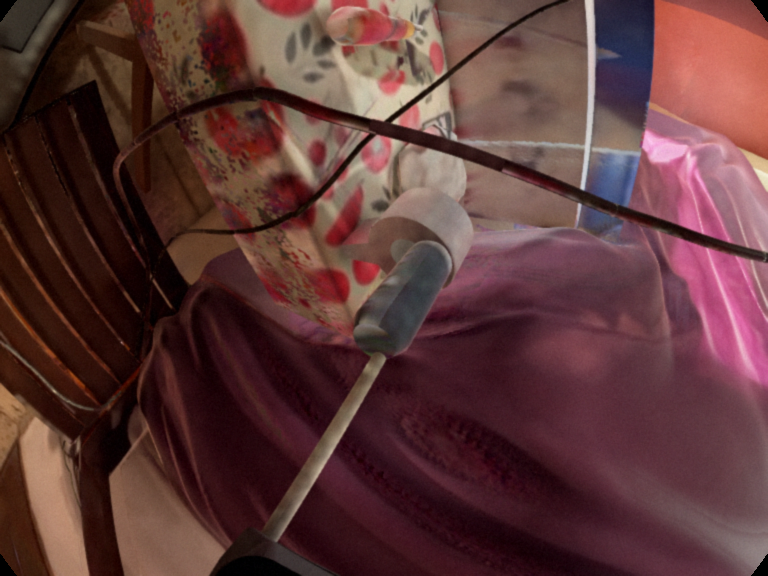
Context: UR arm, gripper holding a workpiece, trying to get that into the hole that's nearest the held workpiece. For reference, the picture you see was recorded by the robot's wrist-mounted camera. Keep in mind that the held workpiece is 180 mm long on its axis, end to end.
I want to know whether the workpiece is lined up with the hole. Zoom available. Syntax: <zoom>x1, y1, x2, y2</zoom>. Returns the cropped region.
<zoom>290, 160, 520, 390</zoom>
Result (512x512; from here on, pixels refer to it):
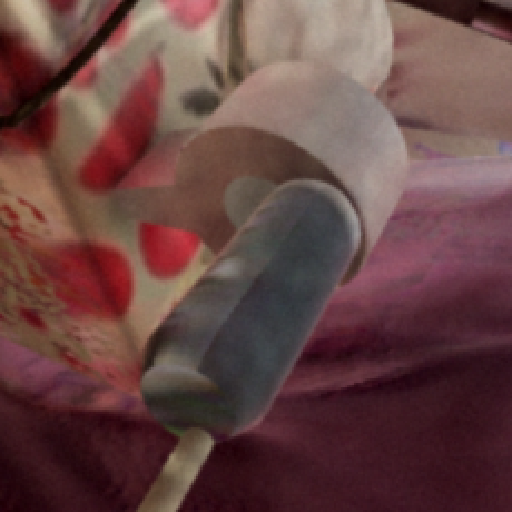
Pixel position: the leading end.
(318, 216)
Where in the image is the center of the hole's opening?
(265, 216)
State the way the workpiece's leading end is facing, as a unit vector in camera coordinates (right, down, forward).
[0.41, -0.54, 0.73]
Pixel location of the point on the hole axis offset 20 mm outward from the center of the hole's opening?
(225, 272)
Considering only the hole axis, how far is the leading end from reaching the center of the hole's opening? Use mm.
5 mm
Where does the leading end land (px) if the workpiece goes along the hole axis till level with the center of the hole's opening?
(327, 202)
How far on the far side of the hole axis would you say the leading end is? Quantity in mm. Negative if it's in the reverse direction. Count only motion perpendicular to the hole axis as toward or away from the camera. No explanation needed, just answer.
-16
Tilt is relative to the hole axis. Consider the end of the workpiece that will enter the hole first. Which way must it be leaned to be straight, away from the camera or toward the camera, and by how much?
Toward the camera, 14°
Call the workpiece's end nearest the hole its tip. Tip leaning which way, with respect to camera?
Away from the camera.
